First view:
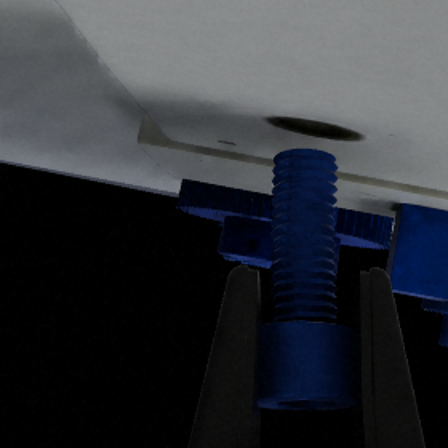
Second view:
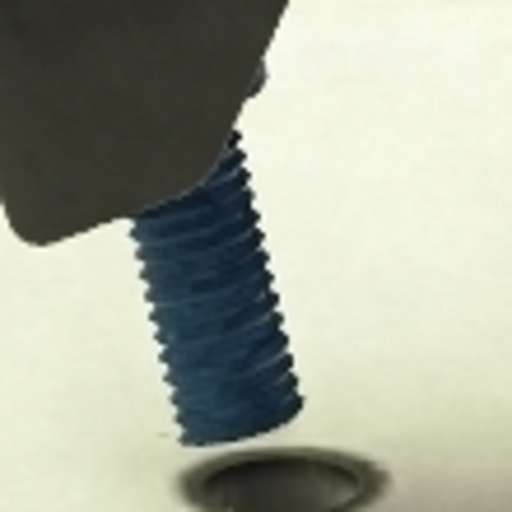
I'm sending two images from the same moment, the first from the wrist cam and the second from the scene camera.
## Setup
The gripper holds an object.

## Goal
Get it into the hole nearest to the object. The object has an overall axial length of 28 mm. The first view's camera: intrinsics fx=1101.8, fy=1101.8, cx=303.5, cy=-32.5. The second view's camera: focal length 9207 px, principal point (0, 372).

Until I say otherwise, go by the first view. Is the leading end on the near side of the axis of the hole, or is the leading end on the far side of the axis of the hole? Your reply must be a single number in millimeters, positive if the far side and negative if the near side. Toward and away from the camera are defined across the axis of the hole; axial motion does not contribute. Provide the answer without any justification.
-2
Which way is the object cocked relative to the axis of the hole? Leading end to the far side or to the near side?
Far side
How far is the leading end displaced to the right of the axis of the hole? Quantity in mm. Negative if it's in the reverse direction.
0
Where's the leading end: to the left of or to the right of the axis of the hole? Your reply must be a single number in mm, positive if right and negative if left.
0
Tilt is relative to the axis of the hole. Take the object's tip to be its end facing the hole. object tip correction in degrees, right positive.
10
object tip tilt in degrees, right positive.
-10
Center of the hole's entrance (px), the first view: (314, 128)
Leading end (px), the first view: (305, 158)
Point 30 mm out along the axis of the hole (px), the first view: (269, 381)
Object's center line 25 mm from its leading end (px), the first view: (306, 375)
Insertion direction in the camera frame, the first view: [0.18, -0.94, 0.29]
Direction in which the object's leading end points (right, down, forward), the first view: [0.00, -0.88, 0.47]
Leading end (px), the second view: (242, 427)
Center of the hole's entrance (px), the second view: (281, 484)
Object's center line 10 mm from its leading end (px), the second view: (206, 268)
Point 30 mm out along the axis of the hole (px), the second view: (278, 17)
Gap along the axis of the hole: 4 mm
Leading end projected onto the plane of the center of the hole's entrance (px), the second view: (243, 489)
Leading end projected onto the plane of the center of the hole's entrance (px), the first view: (311, 125)
